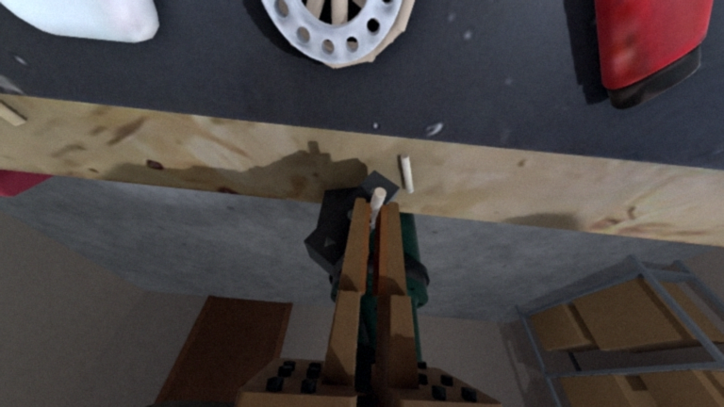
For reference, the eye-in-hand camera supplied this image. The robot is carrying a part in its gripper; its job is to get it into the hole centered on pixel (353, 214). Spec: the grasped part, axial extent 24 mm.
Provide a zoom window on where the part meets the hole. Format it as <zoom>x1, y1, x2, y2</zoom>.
<zoom>330, 160, 430, 260</zoom>
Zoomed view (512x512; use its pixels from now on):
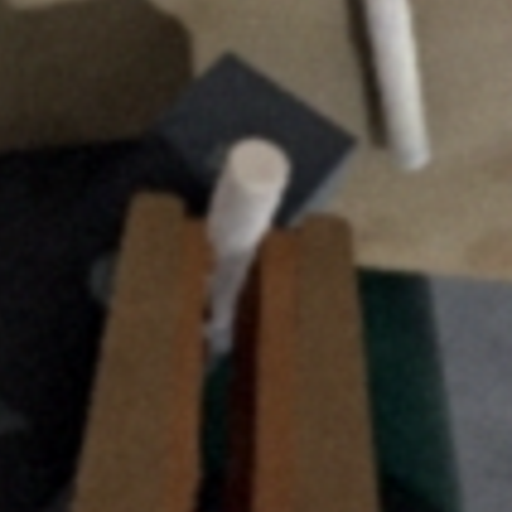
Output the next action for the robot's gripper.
Swing the part's back end 3 deg to the near side, pivoting on its leading end. Shift the part 8 mm left and 1 mm to the far side. Then push it straight in.
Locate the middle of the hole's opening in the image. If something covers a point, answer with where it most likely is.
(122, 280)
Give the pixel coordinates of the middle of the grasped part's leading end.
(208, 308)
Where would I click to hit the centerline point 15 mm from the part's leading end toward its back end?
(237, 222)
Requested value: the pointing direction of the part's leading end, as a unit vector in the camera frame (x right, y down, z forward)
[-0.12, 0.53, 0.84]
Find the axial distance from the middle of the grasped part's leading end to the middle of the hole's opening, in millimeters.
1
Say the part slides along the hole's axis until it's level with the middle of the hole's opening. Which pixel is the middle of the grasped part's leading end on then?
(207, 311)
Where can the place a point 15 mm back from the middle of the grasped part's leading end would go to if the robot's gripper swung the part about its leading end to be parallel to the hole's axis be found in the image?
(235, 230)
